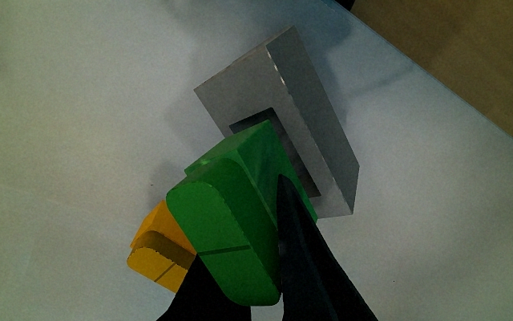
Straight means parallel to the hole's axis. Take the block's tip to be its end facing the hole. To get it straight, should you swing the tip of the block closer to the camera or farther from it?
closer

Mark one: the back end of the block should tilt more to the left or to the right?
right

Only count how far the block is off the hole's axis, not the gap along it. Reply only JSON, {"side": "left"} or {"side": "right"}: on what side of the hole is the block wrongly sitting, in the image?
{"side": "right"}
